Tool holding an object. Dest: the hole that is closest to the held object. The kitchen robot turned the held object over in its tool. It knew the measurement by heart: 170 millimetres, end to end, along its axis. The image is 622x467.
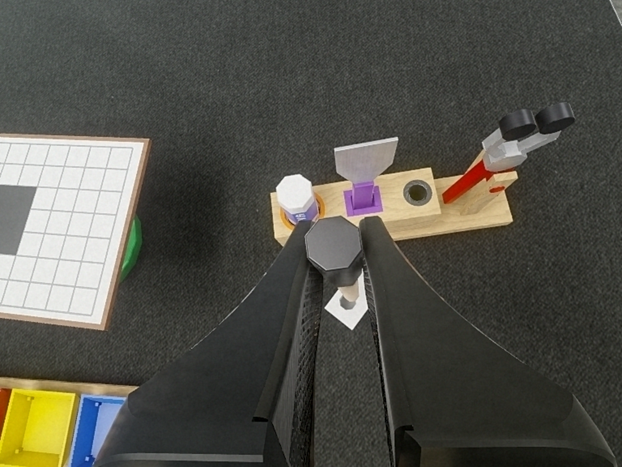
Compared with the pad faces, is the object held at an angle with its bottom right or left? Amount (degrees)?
0 deg
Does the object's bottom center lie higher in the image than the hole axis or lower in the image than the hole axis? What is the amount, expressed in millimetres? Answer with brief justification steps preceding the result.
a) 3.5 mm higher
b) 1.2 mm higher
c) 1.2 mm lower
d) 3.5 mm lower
Bottom at [351, 294], hole at [347, 301]
Gap along the axis ≈ 27.0 mm
Pushed straight in, it lands at [351, 296]
Its miss has a component of 4.6 px up in the image
Scale that way ≈ 1.3 px/mm
Offset = 4.6 / 1.3 = 3.5 mm
=> a
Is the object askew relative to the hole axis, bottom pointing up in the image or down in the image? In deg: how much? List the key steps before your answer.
Bottom at [351, 294]
50 mm back along its center line: [349, 288]
If it were straight, that would be at [351, 287]
The difference has a component of 0.5 px down in the image
At about 1.77 px/mm, that's 0.5 / 1.77 = 0.3 mm
Its back end leans asin(0.3 / 50) = 0° that way
=> 0 deg
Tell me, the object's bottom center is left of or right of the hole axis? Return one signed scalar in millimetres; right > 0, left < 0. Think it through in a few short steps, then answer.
Bottom at [351, 294], hole at [347, 301]
Gap along the axis ≈ 27.0 mm
Pushed straight in, it lands at [351, 296]
Its miss has a component of 4.4 px right
Scale that way ≈ 1.28 px/mm
Offset = 4.4 / 1.28 = 3.4 mm
=> 3.4
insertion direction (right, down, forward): [0.12, 0.25, 0.96]
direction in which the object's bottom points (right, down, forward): [0.14, 0.24, 0.96]
